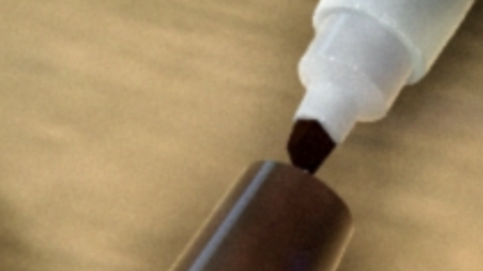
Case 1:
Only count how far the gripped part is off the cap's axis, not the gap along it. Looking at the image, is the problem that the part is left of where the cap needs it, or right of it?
It's left of it.
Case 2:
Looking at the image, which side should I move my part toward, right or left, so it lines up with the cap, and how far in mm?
Right, 2.0 mm
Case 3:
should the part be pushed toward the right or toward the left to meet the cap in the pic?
toward the right
